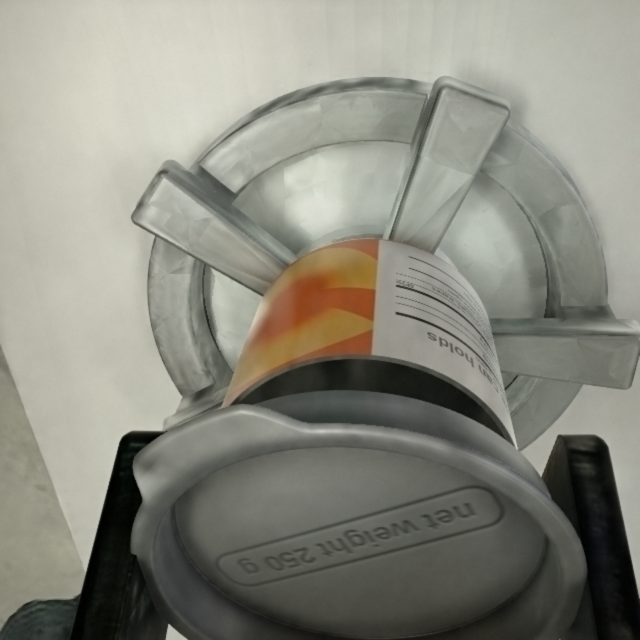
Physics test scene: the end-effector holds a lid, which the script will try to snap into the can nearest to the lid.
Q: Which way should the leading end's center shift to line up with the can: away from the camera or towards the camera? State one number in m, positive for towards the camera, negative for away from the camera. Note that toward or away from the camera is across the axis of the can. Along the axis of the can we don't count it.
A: -0.0173
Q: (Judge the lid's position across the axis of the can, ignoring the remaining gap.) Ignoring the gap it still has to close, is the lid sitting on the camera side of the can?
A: Yes
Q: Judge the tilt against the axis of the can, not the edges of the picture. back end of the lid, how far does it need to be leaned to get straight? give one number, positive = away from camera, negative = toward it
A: -8°
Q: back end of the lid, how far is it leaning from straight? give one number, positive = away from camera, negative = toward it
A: +8°
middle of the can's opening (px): (360, 487)
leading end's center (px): (355, 532)
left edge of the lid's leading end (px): (166, 516)
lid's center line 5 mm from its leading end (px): (353, 560)
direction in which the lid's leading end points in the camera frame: [0.10, -0.60, 0.79]
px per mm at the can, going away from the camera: 3.7
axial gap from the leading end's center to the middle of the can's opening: 0.0293 m
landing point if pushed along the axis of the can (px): (363, 419)
